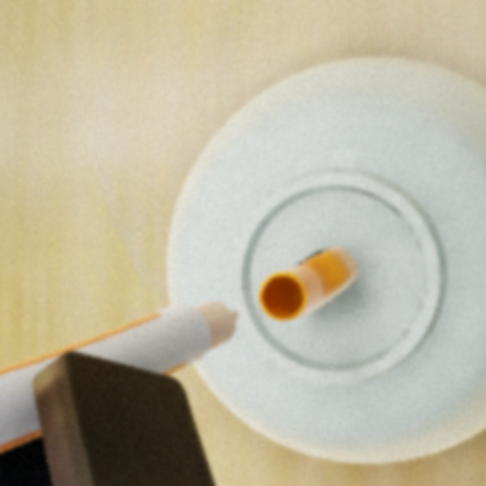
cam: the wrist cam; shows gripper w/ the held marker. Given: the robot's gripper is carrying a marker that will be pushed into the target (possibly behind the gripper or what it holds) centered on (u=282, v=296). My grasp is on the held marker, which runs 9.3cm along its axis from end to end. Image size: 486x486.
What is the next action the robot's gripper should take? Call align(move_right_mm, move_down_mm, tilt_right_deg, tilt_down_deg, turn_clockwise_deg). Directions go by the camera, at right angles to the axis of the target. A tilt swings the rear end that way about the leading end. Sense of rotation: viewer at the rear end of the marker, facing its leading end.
align(2.1, -0.7, 12, -7, 0)

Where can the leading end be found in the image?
(235, 314)

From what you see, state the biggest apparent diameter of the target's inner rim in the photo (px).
42 px

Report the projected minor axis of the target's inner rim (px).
41 px

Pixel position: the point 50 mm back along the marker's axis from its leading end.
(64, 387)

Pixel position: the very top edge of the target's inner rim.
(282, 275)

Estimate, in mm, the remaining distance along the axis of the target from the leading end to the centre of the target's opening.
Can't tell exactly from nearly end-on: probably 25 to 46 mm. A side view would settle it.

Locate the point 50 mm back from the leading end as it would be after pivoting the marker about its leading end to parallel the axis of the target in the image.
(128, 354)

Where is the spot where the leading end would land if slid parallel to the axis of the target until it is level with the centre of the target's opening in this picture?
(272, 299)
